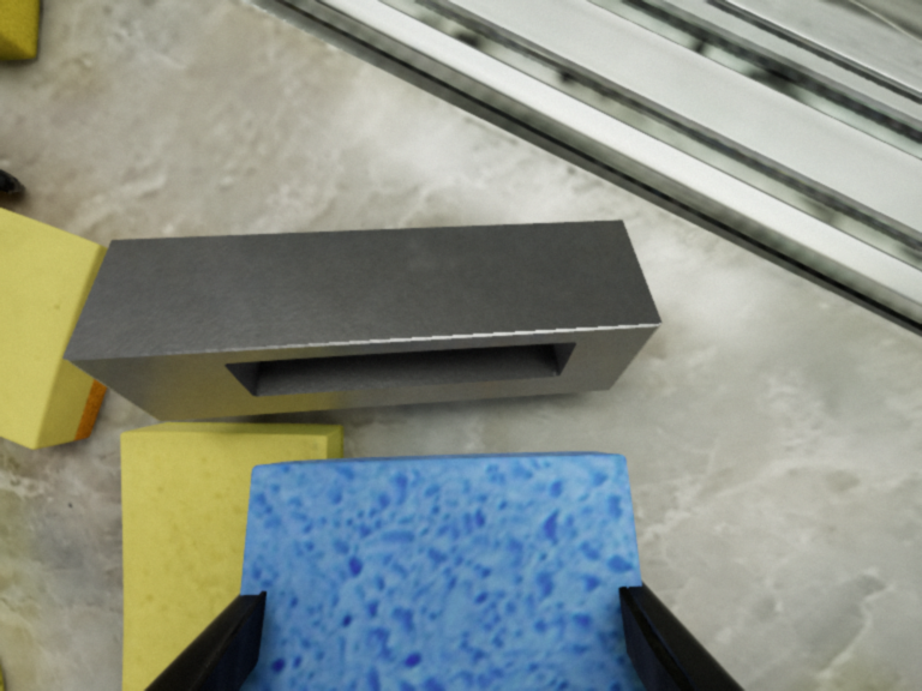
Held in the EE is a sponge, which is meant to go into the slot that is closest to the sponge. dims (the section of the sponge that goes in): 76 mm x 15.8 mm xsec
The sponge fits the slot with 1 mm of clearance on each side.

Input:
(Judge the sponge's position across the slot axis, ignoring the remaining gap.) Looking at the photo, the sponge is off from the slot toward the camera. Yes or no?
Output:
No
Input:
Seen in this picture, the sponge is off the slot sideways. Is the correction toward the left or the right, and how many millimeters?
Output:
Toward the left, 6.7 mm
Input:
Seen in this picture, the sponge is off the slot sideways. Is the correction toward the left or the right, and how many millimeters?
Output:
Toward the left, 6.7 mm
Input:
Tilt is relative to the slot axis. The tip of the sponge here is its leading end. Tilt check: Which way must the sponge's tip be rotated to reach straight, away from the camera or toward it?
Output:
The tip must be rotated 16.2° away from the camera.
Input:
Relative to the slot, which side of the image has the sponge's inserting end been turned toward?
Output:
Right
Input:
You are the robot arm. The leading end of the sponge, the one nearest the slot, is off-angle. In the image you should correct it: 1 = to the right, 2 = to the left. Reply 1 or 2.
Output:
2
